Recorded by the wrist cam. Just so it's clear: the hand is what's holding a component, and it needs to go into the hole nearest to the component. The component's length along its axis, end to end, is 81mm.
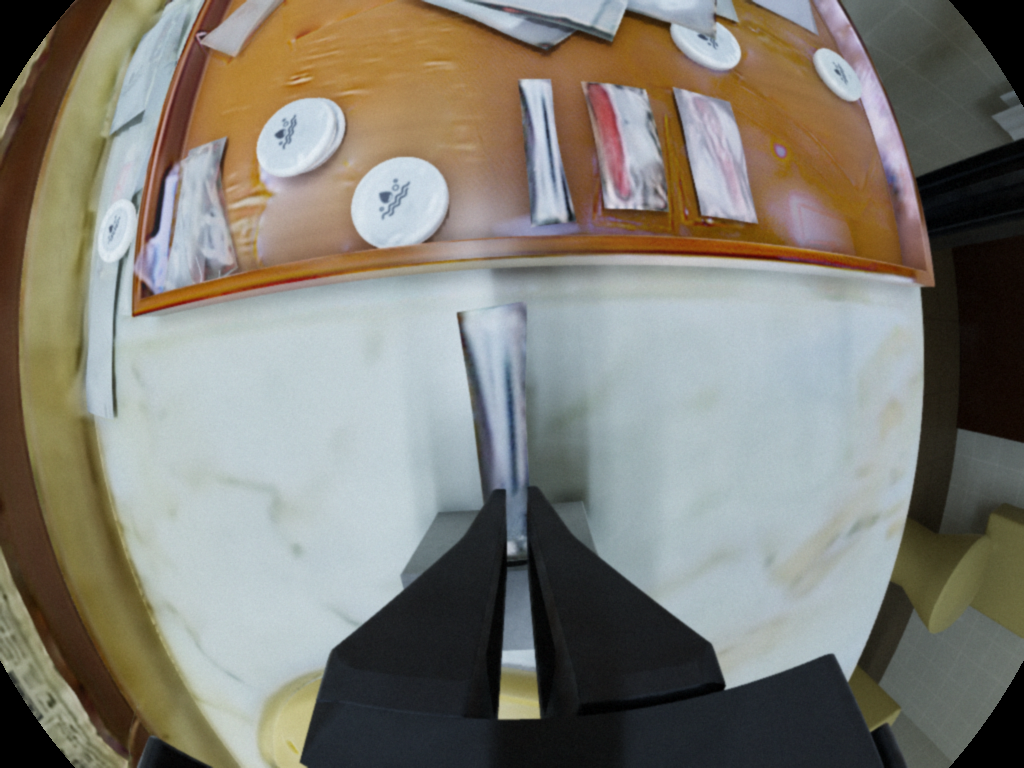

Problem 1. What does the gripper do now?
Tilt the component's back end 14.9° away from the camera, pivoting on its leading end. Shift the component 5 mm away from the camera. Then push it straight in.
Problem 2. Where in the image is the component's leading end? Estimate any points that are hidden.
x=512, y=561
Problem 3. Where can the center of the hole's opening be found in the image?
x=514, y=562
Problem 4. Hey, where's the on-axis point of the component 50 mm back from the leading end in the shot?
x=500, y=423
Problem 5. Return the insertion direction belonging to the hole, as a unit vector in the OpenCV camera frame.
[0.11, 0.99, 0.08]
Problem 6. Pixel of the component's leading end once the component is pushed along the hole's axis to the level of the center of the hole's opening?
x=513, y=569
